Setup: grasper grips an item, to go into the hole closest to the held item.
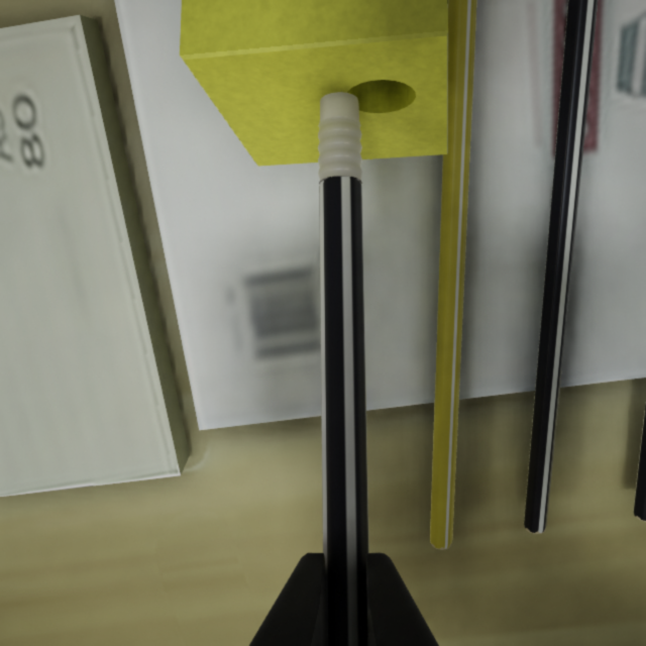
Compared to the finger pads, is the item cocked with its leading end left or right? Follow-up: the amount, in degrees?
0°
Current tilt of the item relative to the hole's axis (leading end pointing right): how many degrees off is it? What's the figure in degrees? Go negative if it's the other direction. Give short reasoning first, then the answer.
Leading end at (339, 97)
50 mm back along its center line: (343, 391)
If it were straight, that would be at (338, 391)
The difference has a component of 4.8 px right
At about 6.25 px/mm, that's 4.8 / 6.25 = 0.8 mm
Its back end leans asin(0.8 / 50) = 1° that way, so its leading end points left
So: -1
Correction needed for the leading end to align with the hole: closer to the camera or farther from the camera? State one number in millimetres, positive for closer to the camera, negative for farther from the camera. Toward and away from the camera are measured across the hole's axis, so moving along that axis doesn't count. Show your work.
Leading end at (339, 97), hole at (380, 97)
Gap along the axis ≈ 0.3 mm
Pushed straight in, it lands at (339, 96)
Its miss has a component of 1.9 px closer to the camera
Scale that way ≈ 2.77 px/mm
Offset = 1.9 / 2.77 = 0.7 mm
So: -0.7
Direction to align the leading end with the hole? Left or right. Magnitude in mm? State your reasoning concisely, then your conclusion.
Leading end at (339, 97), hole at (380, 97)
Gap along the axis ≈ 0.3 mm
Pushed straight in, it lands at (339, 96)
Its miss has a component of 41.2 px left
Scale that way ≈ 5.85 px/mm
Offset = 41.2 / 5.85 = 7.0 mm
So: Right, 7.0 mm
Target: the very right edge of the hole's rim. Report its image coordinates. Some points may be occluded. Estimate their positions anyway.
(415, 96)
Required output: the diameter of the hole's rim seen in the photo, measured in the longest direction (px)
70 px
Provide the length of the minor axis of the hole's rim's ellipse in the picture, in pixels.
33 px
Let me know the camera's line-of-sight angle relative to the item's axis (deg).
64°
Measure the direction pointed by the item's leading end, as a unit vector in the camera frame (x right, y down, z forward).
[-0.01, -0.99, 0.15]
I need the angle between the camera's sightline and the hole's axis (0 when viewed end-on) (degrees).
63°
